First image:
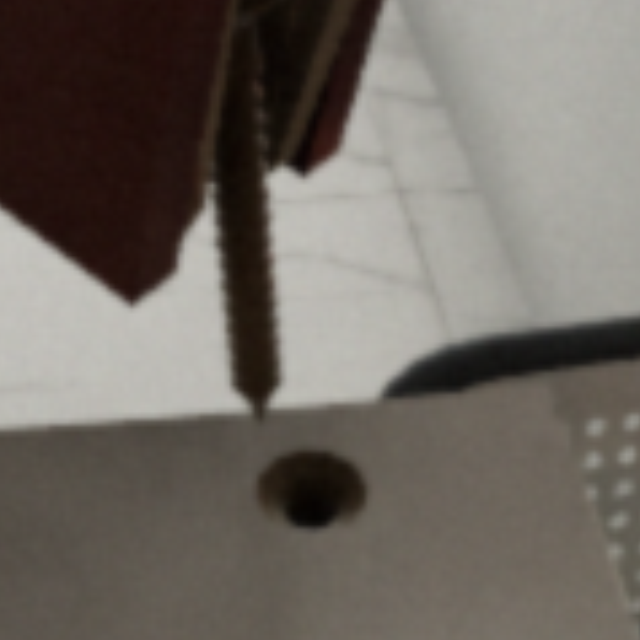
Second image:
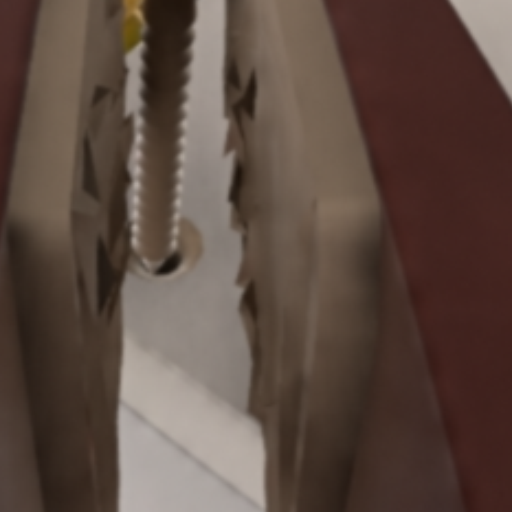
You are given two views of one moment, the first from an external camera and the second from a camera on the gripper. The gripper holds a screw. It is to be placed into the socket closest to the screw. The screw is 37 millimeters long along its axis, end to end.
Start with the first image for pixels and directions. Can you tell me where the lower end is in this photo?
(260, 423)

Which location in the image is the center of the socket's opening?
(311, 490)

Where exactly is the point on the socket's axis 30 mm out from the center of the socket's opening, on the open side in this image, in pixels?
(327, 133)

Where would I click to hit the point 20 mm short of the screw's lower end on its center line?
(241, 208)

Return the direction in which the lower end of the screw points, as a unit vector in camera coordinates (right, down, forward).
[0.04, 0.75, 0.66]

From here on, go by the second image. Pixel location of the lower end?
(152, 276)

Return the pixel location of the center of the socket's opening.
(160, 246)

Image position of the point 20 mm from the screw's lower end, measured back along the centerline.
(162, 118)

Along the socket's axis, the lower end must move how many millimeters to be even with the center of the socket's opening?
3 mm

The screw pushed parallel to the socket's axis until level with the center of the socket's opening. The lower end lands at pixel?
(153, 294)

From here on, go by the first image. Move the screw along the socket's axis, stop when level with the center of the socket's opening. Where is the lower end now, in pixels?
(260, 450)

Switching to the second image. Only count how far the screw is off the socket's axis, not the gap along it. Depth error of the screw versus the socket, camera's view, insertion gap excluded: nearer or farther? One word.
nearer

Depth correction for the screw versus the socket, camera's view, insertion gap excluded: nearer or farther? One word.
farther

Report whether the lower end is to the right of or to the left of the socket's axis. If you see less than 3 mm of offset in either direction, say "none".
none

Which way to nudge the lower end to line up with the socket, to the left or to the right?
Right

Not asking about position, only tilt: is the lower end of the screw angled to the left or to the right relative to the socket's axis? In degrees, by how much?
5° left

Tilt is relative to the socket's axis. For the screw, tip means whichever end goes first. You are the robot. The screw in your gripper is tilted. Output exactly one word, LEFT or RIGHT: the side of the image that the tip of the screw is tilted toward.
LEFT

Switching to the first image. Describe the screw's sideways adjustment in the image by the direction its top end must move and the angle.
Right, 3°
